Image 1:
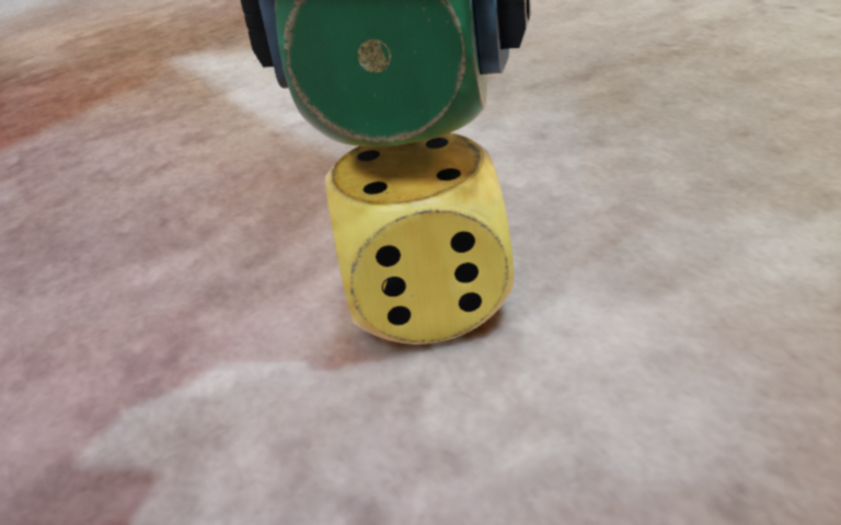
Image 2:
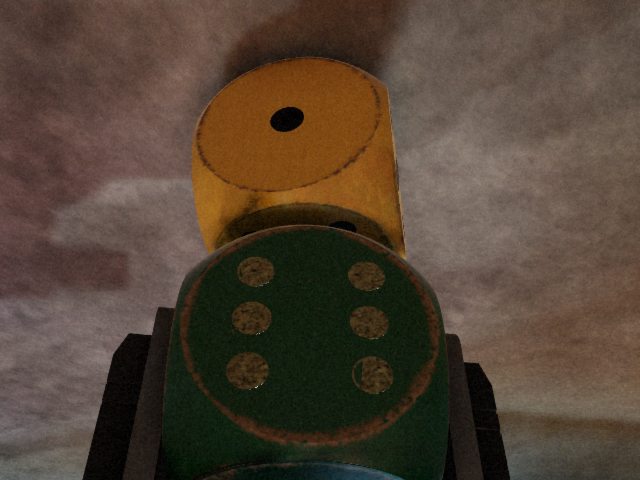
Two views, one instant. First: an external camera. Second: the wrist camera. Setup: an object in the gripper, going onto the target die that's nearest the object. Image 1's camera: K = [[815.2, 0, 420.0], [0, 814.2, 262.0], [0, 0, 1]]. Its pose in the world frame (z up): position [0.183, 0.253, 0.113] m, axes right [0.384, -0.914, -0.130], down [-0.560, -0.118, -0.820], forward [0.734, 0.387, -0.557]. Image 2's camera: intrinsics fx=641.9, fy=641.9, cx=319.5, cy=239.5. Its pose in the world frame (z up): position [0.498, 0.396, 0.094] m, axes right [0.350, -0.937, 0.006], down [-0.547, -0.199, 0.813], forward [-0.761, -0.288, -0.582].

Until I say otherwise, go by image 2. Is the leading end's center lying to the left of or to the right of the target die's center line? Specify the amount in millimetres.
Left, 0.2 mm
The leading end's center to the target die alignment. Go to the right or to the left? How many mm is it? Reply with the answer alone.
Right, 0.2 mm
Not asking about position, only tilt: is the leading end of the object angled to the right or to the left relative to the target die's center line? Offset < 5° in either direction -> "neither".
neither
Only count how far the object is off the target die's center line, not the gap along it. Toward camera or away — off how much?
5.7 mm toward the camera.
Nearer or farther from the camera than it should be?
nearer
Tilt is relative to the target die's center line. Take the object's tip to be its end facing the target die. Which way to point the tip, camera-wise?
Toward the camera.
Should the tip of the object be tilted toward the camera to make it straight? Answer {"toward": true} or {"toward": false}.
{"toward": true}
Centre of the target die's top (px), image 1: (407, 164)
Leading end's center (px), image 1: (402, 117)
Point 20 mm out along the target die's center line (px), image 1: (397, 101)
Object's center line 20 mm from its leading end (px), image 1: (391, 48)
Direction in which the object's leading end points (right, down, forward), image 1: [0.13, 0.87, 0.48]
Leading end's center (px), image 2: (305, 290)
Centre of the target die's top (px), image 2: (306, 259)
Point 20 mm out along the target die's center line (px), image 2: (306, 331)
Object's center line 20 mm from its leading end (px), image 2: (304, 366)
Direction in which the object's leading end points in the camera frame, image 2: [0.00, -0.75, 0.66]
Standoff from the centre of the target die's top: 12.4 mm
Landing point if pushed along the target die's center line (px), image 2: (306, 246)
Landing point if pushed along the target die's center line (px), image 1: (408, 155)
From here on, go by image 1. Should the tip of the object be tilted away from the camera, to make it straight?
Yes
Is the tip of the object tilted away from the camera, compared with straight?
No
